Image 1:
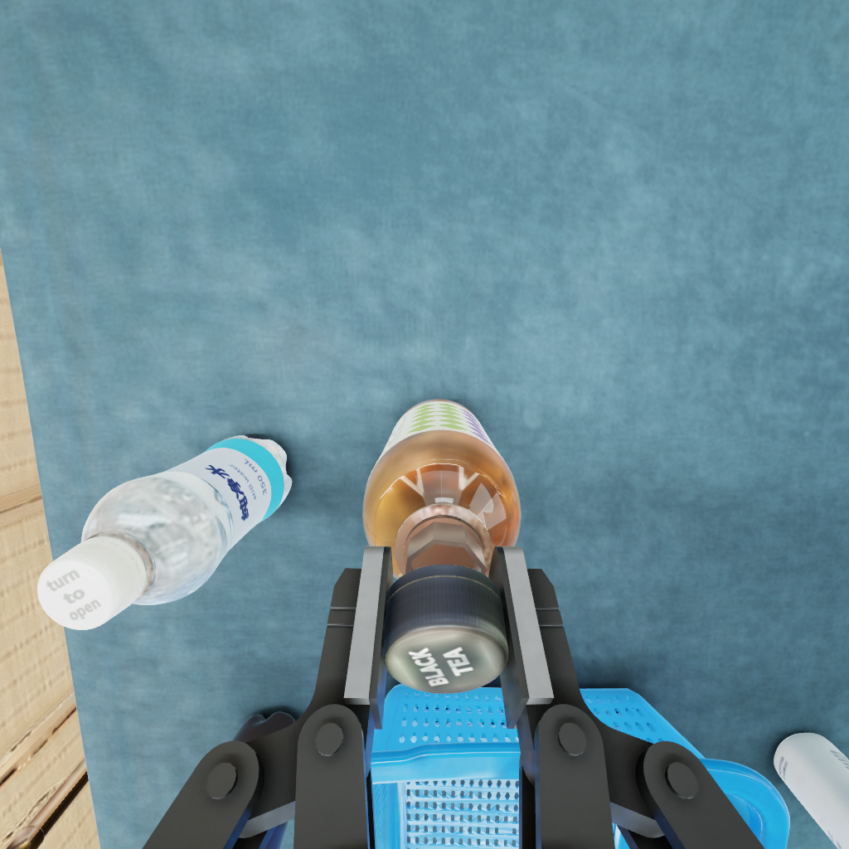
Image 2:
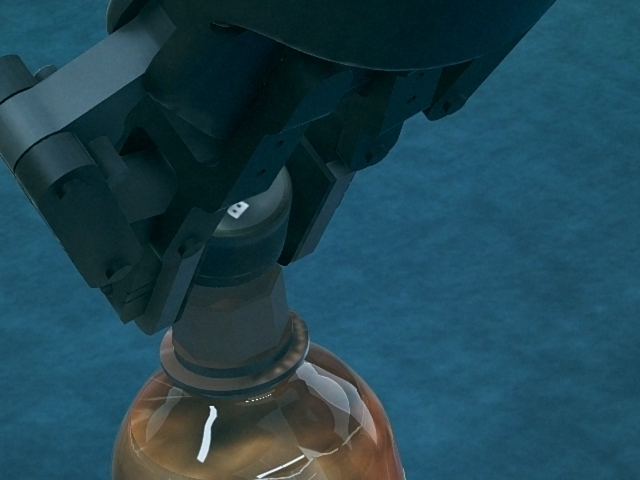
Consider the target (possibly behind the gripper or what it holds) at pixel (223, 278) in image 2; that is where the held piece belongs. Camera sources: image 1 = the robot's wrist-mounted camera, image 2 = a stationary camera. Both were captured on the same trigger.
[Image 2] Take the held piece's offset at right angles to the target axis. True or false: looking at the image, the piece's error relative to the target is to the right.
False
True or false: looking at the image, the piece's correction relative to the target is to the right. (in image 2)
True
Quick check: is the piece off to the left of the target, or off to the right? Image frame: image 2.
It's off to the left.
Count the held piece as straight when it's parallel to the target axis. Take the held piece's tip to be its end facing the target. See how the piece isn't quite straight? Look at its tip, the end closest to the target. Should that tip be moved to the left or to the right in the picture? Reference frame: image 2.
Right
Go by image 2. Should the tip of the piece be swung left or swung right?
It should be swung right.
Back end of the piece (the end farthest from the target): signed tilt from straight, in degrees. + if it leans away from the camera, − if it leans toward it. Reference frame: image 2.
-19°
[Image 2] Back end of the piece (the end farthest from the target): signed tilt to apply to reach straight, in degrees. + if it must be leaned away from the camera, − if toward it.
19°
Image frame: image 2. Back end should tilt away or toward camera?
away
